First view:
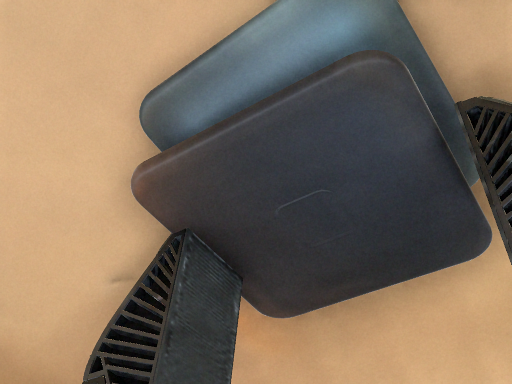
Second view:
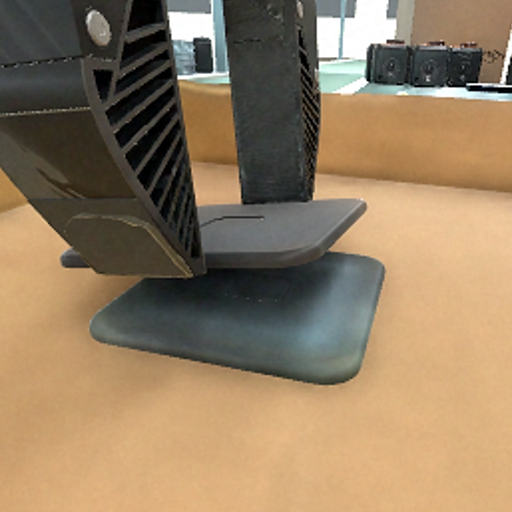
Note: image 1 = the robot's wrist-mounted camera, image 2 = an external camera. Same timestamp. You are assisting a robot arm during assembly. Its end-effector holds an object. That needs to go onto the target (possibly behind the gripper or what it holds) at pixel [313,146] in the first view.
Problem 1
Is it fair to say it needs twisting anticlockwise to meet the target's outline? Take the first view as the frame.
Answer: Yes
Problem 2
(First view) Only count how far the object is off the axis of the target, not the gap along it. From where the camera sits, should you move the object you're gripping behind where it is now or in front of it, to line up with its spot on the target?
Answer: In front
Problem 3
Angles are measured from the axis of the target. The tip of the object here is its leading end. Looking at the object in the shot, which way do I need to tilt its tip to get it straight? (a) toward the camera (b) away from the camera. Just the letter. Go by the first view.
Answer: b
